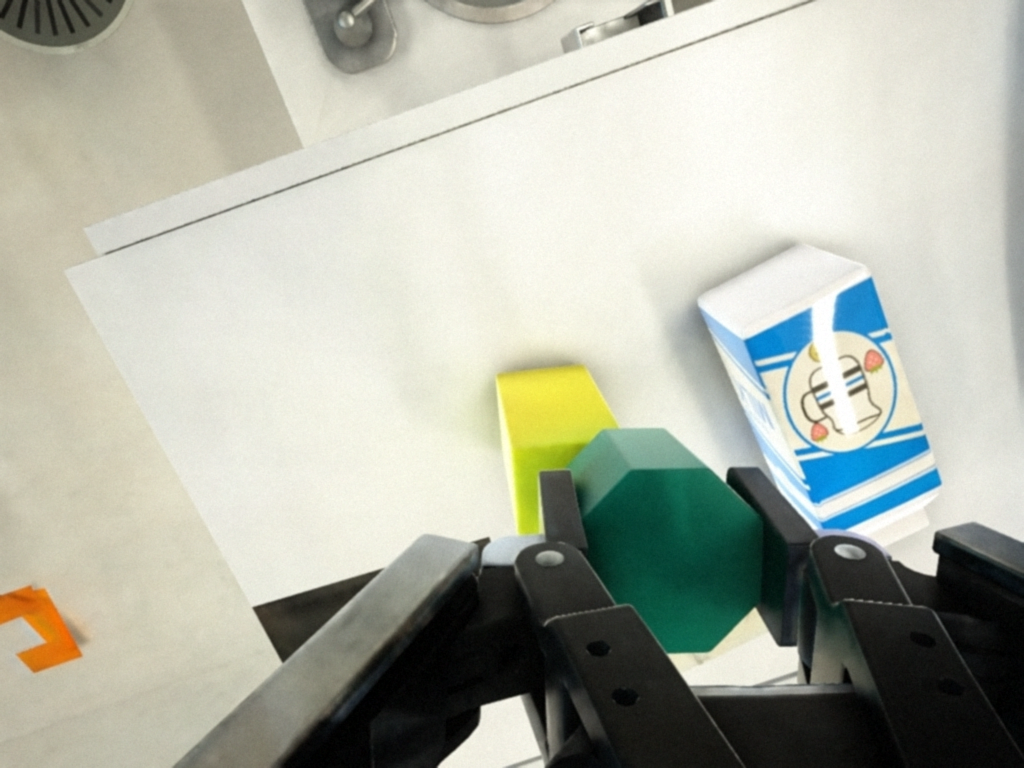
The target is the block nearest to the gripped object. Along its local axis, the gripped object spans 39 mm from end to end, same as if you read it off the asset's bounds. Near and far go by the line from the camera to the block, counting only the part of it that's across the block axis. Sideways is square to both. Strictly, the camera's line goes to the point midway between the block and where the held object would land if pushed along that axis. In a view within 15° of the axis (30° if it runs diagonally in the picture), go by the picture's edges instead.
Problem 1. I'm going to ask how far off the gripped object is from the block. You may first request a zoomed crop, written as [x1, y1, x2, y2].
[470, 250, 860, 640]
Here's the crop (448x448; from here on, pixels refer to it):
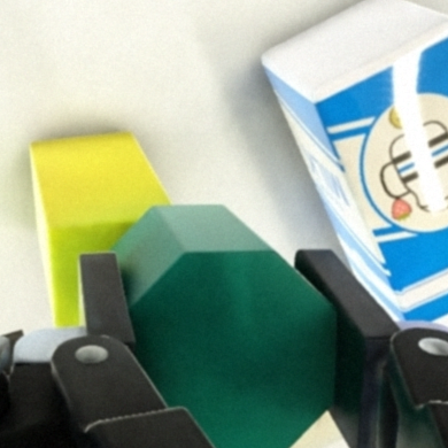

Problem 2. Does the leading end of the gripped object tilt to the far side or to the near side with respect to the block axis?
far side

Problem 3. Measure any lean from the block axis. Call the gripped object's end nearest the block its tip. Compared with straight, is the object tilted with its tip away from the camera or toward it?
It's tilted with its tip away from the camera.
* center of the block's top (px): (117, 281)
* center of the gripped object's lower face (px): (188, 290)
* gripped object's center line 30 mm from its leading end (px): (219, 340)
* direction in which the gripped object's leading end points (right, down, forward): [-0.02, -0.14, 0.99]

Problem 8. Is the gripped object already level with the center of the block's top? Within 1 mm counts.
no
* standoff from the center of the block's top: 8.8 mm
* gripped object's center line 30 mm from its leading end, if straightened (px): (229, 371)
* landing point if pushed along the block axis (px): (179, 271)
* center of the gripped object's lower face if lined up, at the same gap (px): (124, 301)
